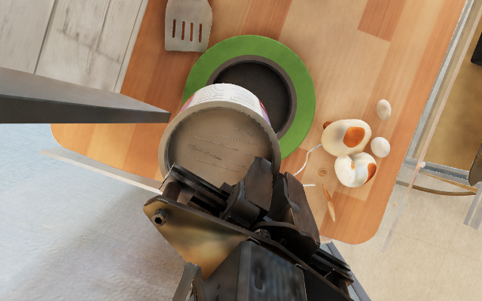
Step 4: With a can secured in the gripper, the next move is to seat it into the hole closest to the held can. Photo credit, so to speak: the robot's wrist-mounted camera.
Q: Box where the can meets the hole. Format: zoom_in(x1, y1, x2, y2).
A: zoom_in(150, 20, 380, 250)
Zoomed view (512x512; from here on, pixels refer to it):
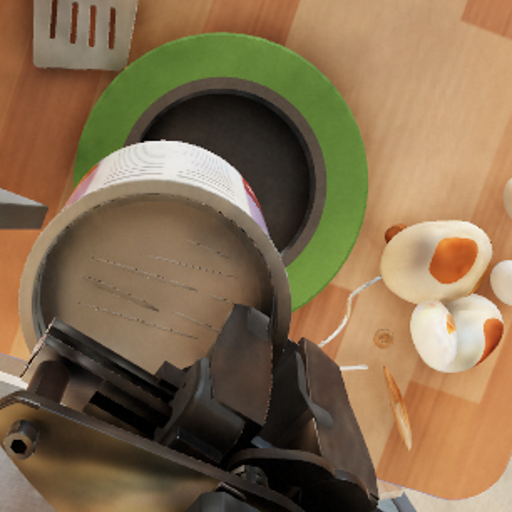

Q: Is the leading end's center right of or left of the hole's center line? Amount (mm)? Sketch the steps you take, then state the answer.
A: Leading end at (164, 243), hole at (222, 185)
Gap along the axis ≈ 33.7 mm
Pushed straight in, it lands at (165, 239)
Its miss has a component of 56.6 px left
Scale that way ≈ 2.85 px/mm
Offset = 56.6 / 2.85 = 19.9 mm
Final answer: 19.9 mm left

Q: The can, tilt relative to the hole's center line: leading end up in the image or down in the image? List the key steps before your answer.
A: Leading end at (164, 243)
50 mm back along its center line: (156, 307)
If it were straight, that would be at (161, 251)
The difference has a component of 56.3 px down in the image
At about 4.16 px/mm, that's 56.3 / 4.16 = 13.5 mm
Its tail end leans asin(13.5 / 50) = 16° that way, so its leading end points up in the image
Final answer: up

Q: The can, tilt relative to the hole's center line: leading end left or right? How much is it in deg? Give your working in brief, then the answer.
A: Leading end at (164, 243)
50 mm back along its center line: (156, 307)
If it were straight, that would be at (161, 251)
The difference has a component of 5.1 px left
At about 4.17 px/mm, that's 5.1 / 4.17 = 1.2 mm
Its tail end leans asin(1.2 / 50) = 1° that way, so its leading end points right
Final answer: 1° right

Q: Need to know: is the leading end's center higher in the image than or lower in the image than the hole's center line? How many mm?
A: 19.0 mm lower

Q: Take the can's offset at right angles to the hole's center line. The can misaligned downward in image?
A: Yes

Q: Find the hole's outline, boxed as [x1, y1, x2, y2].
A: [127, 88, 315, 279]

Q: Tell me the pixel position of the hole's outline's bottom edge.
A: (222, 279)

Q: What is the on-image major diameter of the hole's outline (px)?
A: 191

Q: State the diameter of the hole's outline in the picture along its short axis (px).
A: 187
